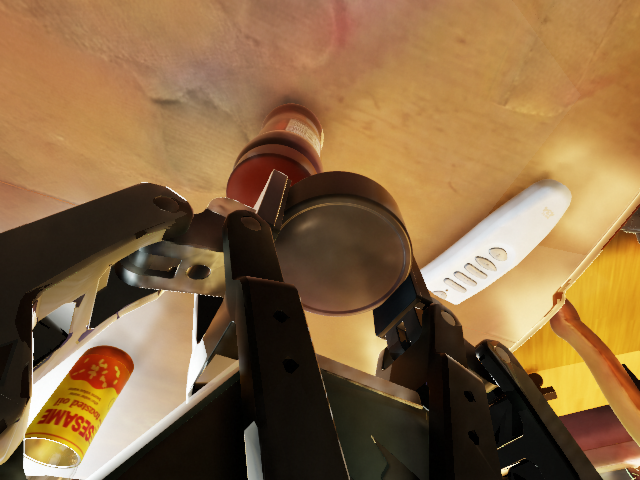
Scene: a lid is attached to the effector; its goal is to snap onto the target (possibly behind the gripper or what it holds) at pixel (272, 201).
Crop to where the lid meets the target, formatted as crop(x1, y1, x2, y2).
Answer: crop(170, 40, 510, 380)
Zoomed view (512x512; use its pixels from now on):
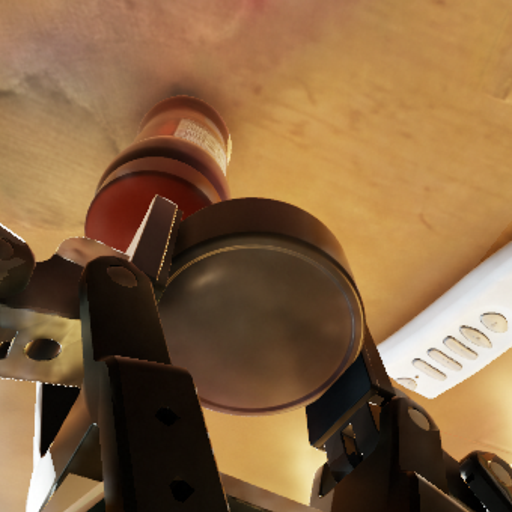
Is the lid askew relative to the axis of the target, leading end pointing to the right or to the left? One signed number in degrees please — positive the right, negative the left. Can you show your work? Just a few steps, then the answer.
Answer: Leading end at [249, 291]
10 mm back along its center line: [250, 314]
If it were straight, that would be at [251, 313]
The difference has a component of 0.9 px to the left
At about 4.27 px/mm, that's 0.9 / 4.27 = 0.2 mm
Its rear end leans asin(0.2 / 10) = 1° that way, so its leading end points to the right
Final answer: 1
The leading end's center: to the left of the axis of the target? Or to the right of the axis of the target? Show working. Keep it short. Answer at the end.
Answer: Leading end at [249, 291], target at [154, 243]
Gap along the axis ≈ 22.5 mm
Pushed straight on, it lands at [246, 250]
Its miss has a component of 93.0 px to the right
Scale that way ≈ 3.48 px/mm
Offset = 93.0 / 3.48 = 26.7 mm
Final answer: Right
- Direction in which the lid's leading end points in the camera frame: [0.03, -0.55, 0.83]
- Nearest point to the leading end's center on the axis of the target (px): [142, 283]
